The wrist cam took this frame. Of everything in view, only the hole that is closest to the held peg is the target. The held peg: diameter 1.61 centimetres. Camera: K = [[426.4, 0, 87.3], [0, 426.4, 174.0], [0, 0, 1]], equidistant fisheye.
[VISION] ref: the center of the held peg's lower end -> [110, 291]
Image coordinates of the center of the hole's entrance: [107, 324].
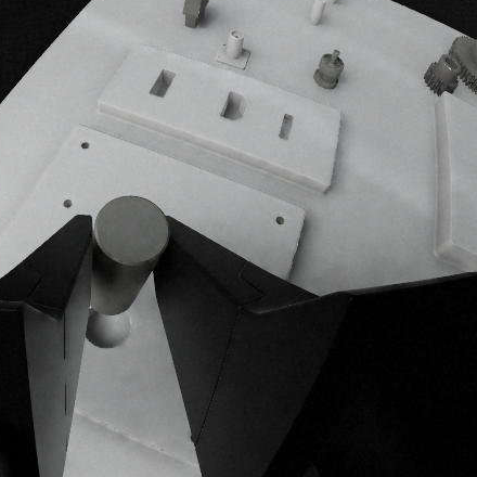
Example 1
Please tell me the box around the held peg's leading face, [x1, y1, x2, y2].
[84, 267, 135, 315]
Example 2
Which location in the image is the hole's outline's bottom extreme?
[107, 348]
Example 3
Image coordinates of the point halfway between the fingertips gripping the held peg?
[116, 234]
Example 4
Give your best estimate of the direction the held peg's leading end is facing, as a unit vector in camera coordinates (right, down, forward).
[-0.05, 0.51, 0.86]
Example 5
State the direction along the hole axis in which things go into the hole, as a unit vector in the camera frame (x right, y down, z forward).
[0.09, 0.55, 0.83]
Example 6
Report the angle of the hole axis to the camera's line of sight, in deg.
13.5°
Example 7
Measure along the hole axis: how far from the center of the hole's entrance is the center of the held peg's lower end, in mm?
Unclear from nearly end-on: roughly 15 to 32 mm. A side view would help.
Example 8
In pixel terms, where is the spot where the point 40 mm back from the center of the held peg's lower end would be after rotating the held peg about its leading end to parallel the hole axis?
[103, 238]
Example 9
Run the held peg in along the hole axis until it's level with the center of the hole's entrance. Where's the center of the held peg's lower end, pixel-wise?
[112, 308]
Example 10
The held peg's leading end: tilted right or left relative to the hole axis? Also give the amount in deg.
Left, 7.8°
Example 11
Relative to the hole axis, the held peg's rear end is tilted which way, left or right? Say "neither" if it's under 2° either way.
Right
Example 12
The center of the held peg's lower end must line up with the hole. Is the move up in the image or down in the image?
Down
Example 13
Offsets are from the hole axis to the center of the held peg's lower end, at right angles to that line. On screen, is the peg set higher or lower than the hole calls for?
higher
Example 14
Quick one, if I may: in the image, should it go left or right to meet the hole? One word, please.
left
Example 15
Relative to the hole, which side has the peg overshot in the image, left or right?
Right
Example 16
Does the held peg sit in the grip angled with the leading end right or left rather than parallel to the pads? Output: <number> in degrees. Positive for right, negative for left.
-1.5
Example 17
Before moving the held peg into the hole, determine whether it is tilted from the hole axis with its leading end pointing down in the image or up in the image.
Up
